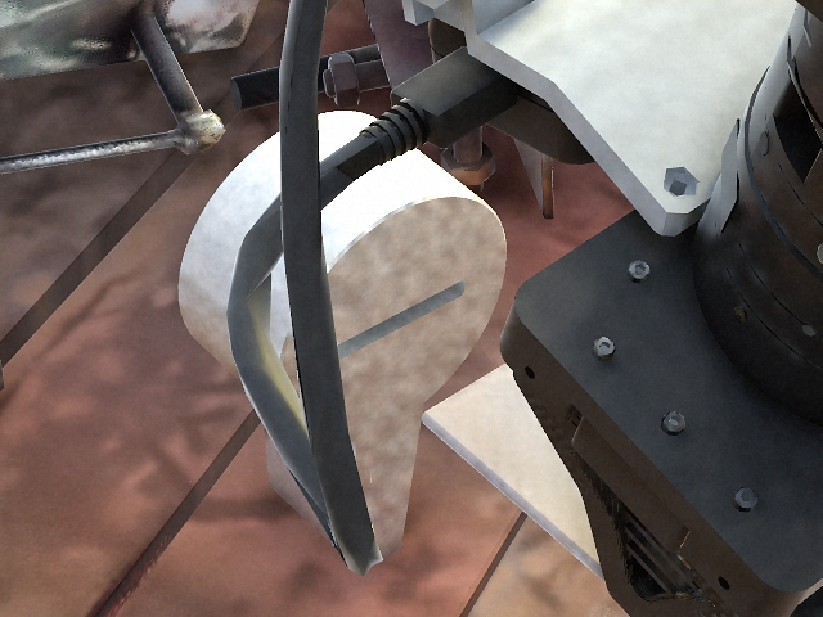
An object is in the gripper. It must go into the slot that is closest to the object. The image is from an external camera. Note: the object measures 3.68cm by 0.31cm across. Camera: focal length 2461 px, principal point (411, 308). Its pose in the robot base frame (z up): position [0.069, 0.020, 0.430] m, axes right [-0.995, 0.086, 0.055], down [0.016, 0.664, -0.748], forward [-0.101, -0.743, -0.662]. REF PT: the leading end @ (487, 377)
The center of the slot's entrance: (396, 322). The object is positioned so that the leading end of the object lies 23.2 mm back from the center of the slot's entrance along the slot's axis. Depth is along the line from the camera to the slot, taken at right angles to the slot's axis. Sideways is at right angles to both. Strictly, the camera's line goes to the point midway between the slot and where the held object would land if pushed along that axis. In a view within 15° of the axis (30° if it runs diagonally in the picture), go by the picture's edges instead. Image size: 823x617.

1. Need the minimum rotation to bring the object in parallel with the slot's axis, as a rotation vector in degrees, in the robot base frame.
[0, 0, 0]

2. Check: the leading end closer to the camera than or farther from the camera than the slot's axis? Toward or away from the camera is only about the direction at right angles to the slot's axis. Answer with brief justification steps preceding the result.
Leading end at (487, 377), slot at (396, 322)
Gap along the axis ≈ 23.2 mm
Pushed straight in, it lands at (416, 318)
Its miss has a component of 12.8 px farther from the camera
Scale that way ≈ 2.57 px/mm
Offset = 12.8 / 2.57 = 5.0 mm
So: farther

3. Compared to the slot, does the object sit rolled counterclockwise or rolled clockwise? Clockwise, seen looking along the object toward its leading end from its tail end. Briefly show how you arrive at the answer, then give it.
Across its leading end, its midline runs from (420, 418) to (552, 338)
Matched to the slot, that would run from (421, 413) to (552, 342)
So it's rolled about 4° counterclockwise
So: counterclockwise

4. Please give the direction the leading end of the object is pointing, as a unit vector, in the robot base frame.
[0.57, -0.82, -0.01]

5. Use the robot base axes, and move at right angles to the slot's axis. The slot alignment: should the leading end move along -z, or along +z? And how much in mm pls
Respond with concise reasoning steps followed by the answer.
Move down in the image ≈ 3.4 mm, along [0.65, 0.46, -0.60]
Move farther from the camera ≈ -5.0 mm, along [-0.50, -0.35, -0.80]
z: 3.4 × -0.6 + -5.0 × -0.8 = 2.0 mm
So: 2.0 mm +z

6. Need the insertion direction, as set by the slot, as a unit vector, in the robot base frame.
[0.57, -0.82, 0.00]

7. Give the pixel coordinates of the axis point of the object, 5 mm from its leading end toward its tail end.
(503, 390)

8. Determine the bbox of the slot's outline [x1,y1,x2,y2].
[325, 278, 465, 367]

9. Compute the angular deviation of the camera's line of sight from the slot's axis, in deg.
56

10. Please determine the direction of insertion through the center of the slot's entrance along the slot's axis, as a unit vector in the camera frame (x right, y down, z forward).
[-0.64, -0.54, 0.55]

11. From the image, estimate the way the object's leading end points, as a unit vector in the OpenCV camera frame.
[-0.63, -0.53, 0.56]

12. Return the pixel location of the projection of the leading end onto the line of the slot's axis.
(467, 382)
